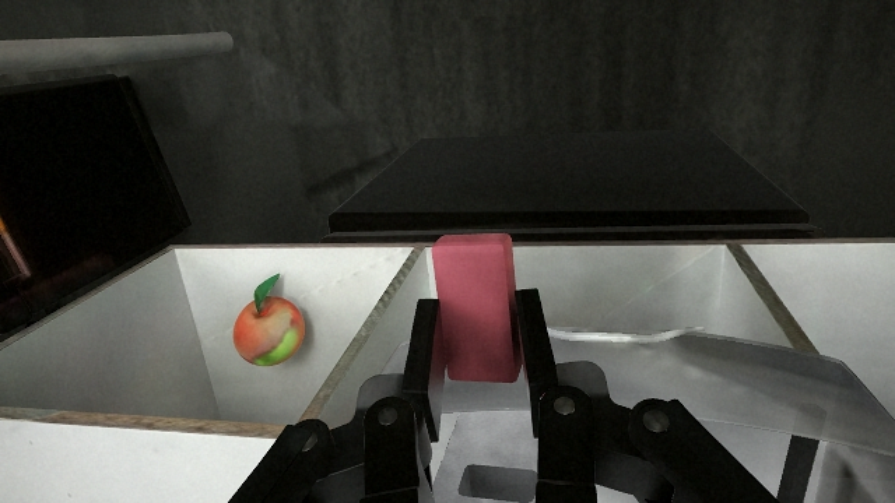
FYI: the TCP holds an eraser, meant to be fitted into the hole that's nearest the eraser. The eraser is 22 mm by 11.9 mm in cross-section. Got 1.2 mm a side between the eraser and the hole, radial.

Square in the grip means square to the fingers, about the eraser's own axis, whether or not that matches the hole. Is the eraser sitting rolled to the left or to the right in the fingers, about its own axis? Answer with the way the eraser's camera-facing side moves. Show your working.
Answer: Across its leading end, its midline runs from (452, 373) to (520, 375)
Square in the fingers, that would run from (451, 376) to (520, 372)
So it's rolled about 12° to the left
Answer: Left
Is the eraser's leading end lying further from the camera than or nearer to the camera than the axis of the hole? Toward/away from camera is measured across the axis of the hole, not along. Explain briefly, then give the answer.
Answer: Leading end at (485, 374), hole at (498, 482)
Gap along the axis ≈ 36.5 mm
Pushed straight in, it lands at (495, 468)
Its miss has a component of 14.8 px further from the camera
Scale that way ≈ 2.23 px/mm
Offset = 14.8 / 2.23 = 6.6 mm
Answer: Further
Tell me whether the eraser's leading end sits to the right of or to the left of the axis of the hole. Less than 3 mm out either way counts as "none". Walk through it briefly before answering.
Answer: Leading end at (485, 374), hole at (498, 482)
Gap along the axis ≈ 36.5 mm
Pushed straight in, it lands at (495, 468)
Its miss has a component of 1.0 px to the left
Scale that way ≈ 3.07 px/mm
Offset = 1.0 / 3.07 = 0.3 mm
Answer: none
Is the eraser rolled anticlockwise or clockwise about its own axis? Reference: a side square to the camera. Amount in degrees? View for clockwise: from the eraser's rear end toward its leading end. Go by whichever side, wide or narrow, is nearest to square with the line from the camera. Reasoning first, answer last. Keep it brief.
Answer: Across its leading end, its midline runs from (452, 373) to (520, 375)
Square to the camera, that would run from (450, 377) to (520, 371)
So it's rolled about 16° clockwise
Answer: Clockwise, 16 degrees
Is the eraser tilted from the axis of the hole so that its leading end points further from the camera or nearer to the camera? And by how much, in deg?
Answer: Nearer, 4 degrees
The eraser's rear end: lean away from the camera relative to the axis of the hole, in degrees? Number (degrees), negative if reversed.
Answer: 4
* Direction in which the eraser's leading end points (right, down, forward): [0.12, 0.95, 0.29]
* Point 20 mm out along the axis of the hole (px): (492, 431)
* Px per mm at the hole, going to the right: 3.1
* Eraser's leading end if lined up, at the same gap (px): (488, 386)
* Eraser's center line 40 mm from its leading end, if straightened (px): (473, 254)
